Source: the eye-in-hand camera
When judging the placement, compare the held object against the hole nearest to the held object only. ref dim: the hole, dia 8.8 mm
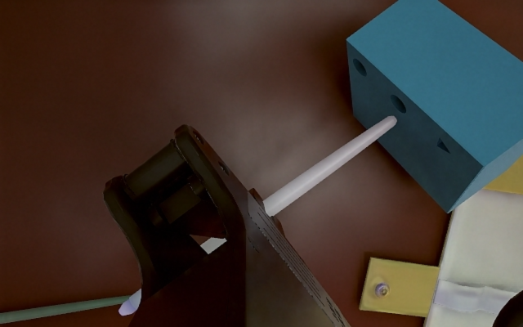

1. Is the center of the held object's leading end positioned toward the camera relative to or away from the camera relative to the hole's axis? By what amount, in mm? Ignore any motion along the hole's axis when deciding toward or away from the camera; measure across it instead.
Away, 5.7 mm
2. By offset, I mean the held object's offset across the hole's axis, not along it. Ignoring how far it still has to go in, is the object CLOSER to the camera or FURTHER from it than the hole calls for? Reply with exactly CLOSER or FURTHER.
FURTHER
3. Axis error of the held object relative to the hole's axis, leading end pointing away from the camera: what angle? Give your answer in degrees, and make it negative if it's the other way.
-6
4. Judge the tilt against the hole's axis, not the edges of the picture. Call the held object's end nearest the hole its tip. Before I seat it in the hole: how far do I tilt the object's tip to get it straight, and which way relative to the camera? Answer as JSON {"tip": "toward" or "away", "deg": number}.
{"tip": "away", "deg": 6}
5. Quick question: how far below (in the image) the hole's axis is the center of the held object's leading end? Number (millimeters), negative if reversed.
3.8
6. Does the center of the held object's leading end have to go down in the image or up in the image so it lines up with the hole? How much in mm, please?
Up, 3.8 mm
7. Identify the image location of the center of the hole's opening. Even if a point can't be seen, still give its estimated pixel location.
[398, 103]
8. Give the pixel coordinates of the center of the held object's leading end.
[394, 118]
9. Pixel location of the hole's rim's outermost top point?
[390, 94]
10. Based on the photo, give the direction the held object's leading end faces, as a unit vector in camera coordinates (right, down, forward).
[0.80, -0.59, -0.11]
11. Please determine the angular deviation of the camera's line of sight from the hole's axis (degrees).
69°
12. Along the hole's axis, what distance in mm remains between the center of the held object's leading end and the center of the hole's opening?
2.5 mm
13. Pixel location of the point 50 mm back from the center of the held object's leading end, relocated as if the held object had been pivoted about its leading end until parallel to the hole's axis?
[295, 192]
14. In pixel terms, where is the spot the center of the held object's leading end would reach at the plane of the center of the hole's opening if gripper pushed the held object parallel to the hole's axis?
[399, 114]
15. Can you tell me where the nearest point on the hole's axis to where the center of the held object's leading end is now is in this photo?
[393, 107]
